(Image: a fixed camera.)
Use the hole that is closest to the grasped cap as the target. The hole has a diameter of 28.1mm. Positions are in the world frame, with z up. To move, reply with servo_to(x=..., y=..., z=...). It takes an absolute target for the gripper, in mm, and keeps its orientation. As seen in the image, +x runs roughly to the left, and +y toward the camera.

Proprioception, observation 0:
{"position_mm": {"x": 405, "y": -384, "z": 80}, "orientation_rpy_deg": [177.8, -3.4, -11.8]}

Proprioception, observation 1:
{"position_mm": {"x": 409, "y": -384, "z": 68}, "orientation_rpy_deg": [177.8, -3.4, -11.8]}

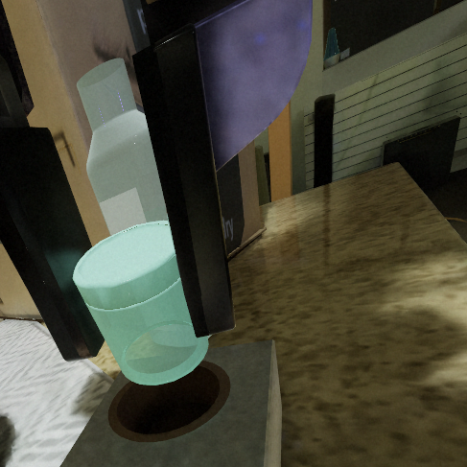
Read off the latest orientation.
[177.8, -3.4, -11.8]

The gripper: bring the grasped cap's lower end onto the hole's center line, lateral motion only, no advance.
servo_to(x=412, y=-382, z=68)

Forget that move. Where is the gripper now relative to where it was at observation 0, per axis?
{"x": 4, "y": 0, "z": -12}

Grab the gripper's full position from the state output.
{"x": 409, "y": -384, "z": 68}
